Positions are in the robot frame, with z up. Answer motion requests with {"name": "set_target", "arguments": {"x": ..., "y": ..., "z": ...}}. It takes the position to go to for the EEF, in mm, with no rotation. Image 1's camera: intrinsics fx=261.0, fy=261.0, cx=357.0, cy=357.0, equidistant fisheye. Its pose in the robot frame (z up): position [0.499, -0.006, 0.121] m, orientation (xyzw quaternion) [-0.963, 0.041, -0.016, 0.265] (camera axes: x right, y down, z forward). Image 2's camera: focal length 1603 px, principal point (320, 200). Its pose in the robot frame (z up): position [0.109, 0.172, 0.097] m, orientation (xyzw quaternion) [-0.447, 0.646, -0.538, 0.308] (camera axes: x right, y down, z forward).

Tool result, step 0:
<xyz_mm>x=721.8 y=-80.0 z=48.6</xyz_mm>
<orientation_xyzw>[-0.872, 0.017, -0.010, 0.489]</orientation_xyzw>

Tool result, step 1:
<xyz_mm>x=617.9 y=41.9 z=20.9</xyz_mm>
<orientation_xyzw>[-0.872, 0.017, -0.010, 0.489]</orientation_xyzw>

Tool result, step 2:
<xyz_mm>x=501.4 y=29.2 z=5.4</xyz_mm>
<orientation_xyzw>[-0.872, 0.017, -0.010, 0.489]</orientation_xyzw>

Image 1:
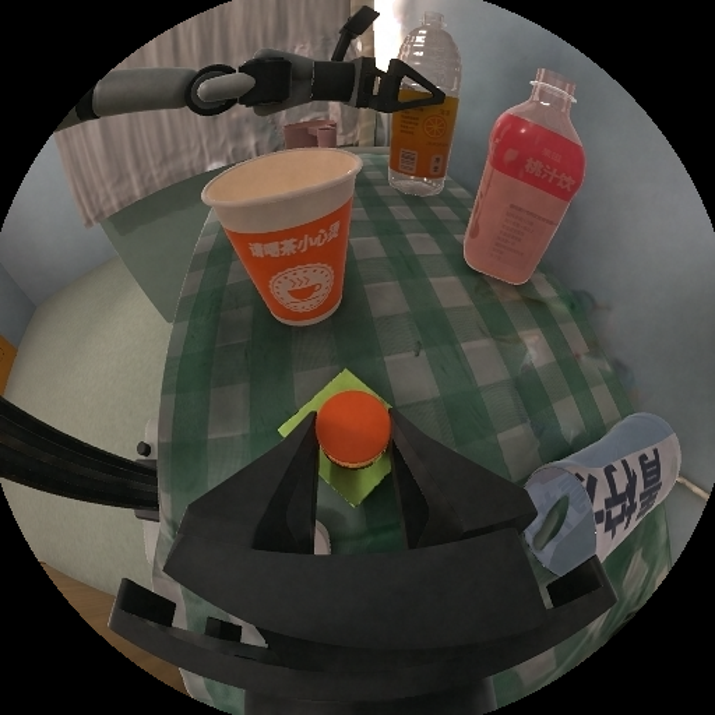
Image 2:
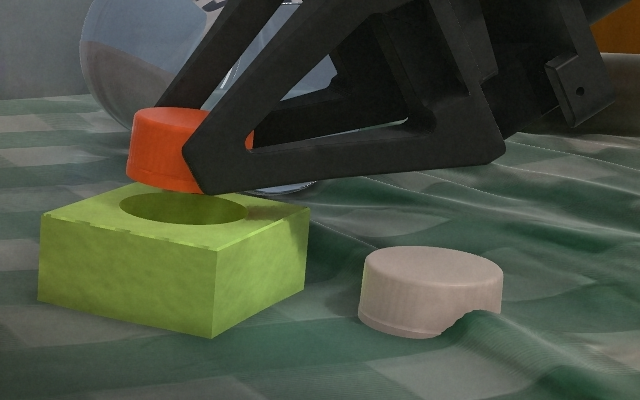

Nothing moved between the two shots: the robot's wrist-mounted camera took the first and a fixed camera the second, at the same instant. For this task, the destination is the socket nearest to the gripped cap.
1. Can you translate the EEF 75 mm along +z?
{"name": "set_target", "arguments": {"x": 501.4, "y": 29.2, "z": 80.4}}

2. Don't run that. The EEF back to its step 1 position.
{"name": "set_target", "arguments": {"x": 617.9, "y": 41.9, "z": 20.9}}

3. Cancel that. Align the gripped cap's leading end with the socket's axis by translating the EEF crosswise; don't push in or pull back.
{"name": "set_target", "arguments": {"x": 501.6, "y": 29.6, "z": 5.4}}

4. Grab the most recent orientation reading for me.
[-0.872, 0.017, -0.010, 0.489]
